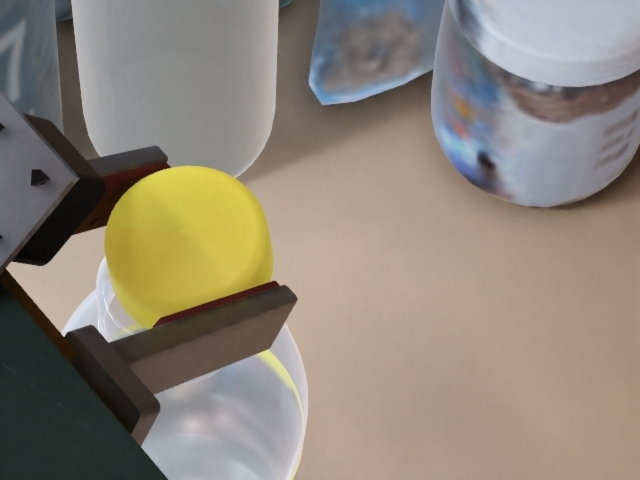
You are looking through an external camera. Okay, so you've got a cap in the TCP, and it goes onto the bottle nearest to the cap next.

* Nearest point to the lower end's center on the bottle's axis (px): [170, 278]
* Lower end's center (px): [191, 265]
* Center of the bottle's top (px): [170, 284]
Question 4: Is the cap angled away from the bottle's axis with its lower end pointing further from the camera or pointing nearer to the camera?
Further
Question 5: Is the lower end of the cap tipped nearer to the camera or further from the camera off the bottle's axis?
Further
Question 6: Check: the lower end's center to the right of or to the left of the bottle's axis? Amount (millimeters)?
Right, 5.3 mm
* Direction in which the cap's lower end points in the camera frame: [0.04, 0.46, 0.89]
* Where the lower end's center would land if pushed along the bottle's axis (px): [192, 271]
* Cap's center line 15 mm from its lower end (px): [186, 237]
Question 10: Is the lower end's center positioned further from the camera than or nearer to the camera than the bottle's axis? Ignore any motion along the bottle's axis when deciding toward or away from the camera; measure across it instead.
Further
